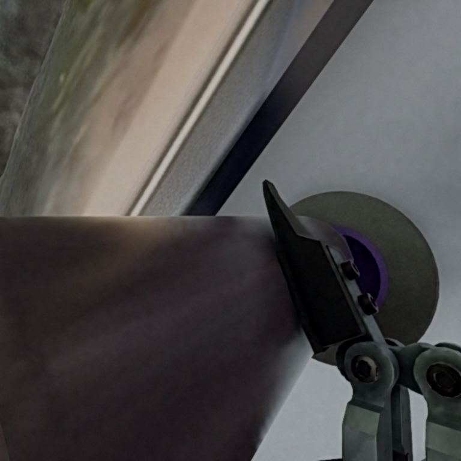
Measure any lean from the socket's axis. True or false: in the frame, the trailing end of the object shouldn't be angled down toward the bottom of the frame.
True
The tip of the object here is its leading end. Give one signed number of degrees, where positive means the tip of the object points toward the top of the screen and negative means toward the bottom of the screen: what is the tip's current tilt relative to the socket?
8
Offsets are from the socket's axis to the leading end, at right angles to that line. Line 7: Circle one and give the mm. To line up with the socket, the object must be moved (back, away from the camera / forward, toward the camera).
Forward, toward the camera, 8.1 mm
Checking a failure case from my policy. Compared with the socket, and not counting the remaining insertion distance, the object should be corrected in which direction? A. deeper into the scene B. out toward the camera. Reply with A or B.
B
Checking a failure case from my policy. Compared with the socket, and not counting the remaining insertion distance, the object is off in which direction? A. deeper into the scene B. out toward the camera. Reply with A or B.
A
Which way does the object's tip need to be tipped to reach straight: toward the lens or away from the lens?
Toward the lens, by 2°.
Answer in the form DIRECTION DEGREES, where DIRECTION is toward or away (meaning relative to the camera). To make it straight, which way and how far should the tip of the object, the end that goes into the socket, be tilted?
toward 2
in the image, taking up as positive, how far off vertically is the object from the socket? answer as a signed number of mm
+13.5 mm
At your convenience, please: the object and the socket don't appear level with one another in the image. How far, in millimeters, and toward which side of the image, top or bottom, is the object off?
Toward the top, 13.5 mm
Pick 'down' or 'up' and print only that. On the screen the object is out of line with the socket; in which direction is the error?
up
